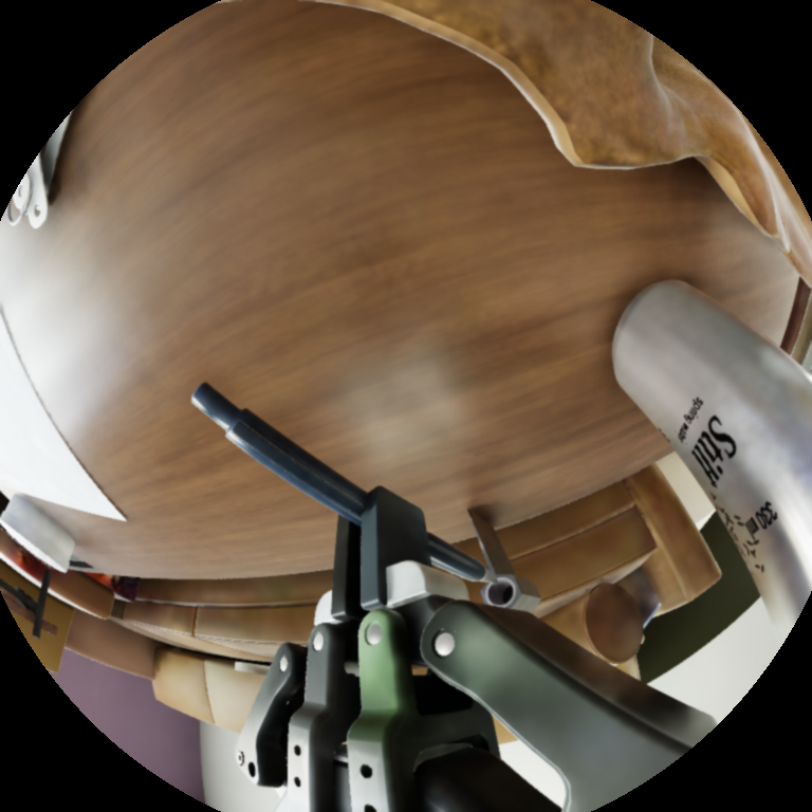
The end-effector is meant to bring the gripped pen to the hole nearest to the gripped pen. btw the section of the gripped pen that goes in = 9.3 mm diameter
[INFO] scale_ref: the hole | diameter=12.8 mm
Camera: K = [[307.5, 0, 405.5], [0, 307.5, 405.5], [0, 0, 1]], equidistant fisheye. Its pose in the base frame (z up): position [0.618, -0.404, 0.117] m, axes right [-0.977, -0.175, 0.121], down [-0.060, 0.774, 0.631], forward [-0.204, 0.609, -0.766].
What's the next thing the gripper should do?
Swing the gripped pen's back end 4° toward the bottom of the picture and 11° toward the viewer, pivoting on its leading end. Shift the gripped pen 5 mm toward the bottom of the picture and 1 mm toward the viewer. Then push it straight in.
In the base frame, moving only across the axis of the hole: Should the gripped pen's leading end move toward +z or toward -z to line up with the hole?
+z
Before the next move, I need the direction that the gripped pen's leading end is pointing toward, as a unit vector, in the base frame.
[-0.79, 0.59, 0.16]
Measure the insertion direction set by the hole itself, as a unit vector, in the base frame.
[-0.73, 0.69, 0.00]
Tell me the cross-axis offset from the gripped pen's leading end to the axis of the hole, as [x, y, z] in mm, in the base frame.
[1.3, 1.4, 4.6]
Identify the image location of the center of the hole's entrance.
[500, 592]
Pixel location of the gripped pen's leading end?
[497, 581]
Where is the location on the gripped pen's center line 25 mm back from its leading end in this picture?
[467, 567]
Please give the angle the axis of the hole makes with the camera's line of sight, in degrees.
22
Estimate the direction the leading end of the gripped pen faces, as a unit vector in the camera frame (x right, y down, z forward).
[0.69, 0.61, 0.40]
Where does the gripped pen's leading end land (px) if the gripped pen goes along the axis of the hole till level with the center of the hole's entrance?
[501, 582]
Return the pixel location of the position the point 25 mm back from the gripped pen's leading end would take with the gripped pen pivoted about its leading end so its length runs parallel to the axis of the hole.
[474, 573]
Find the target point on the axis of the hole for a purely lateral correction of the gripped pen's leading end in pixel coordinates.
[495, 591]
